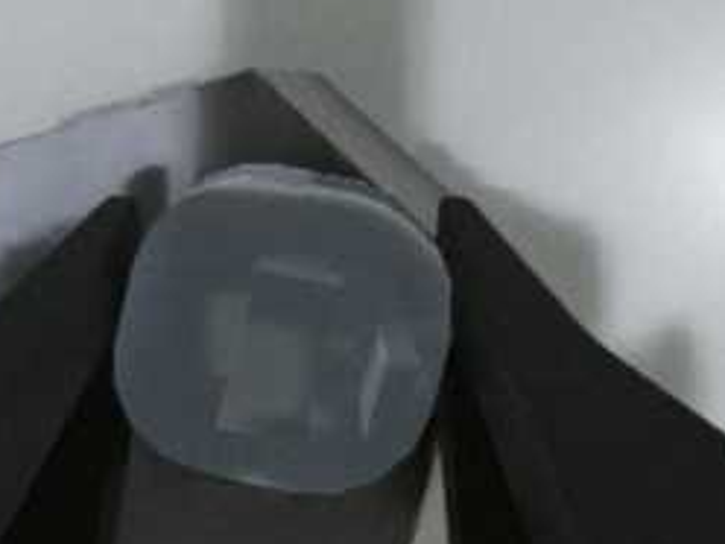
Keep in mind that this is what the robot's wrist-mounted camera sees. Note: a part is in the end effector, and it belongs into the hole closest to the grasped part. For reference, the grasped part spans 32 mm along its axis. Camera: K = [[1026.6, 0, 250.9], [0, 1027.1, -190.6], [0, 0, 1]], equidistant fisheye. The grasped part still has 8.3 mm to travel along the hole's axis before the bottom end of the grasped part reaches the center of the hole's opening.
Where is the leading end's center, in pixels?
[289, 300]
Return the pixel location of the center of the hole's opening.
[184, 357]
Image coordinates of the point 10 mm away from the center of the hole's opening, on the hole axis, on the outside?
[153, 376]
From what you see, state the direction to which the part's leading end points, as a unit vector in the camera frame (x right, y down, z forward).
[0.07, 0.25, 0.96]
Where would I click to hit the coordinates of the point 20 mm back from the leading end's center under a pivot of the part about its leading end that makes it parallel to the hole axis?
[233, 339]
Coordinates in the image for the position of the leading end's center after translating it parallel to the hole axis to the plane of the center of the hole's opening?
[308, 288]
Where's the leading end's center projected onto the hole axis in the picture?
[159, 373]
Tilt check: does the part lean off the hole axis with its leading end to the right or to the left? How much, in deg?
left, 13°
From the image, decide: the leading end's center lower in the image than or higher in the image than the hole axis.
higher
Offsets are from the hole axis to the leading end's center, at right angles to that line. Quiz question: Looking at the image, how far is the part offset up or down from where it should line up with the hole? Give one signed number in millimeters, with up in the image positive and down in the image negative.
+10 mm
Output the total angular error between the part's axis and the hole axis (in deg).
13°
